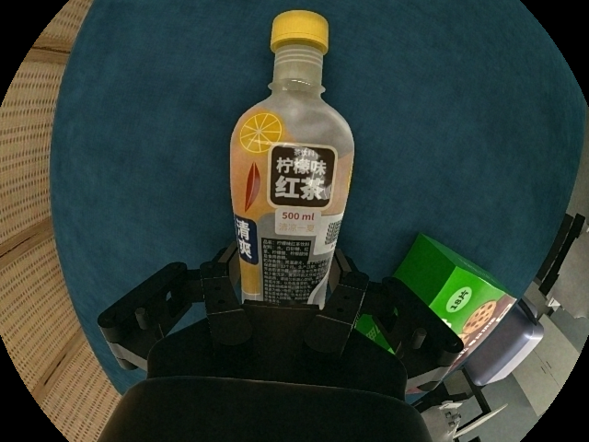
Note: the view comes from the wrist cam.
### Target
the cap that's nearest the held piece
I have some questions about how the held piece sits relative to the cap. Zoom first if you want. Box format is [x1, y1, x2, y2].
[240, 30, 450, 240]
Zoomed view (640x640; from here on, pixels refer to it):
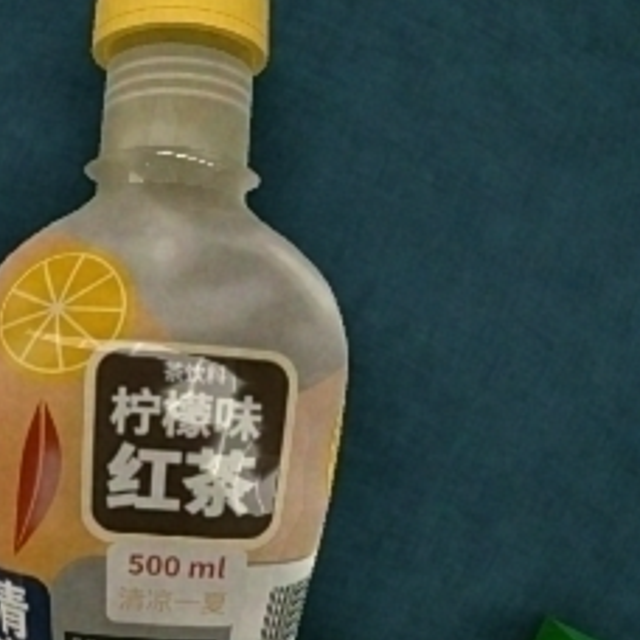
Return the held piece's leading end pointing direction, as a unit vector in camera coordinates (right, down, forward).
[0.07, -0.94, -0.34]
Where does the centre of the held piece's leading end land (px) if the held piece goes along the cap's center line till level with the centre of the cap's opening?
(180,62)
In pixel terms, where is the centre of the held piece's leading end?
(180,73)
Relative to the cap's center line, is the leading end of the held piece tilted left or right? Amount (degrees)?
1° right
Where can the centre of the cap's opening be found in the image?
(179,58)
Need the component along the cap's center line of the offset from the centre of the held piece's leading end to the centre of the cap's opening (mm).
2
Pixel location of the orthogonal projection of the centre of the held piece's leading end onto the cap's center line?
(178,69)
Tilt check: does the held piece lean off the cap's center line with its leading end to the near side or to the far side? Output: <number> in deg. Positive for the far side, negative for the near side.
1
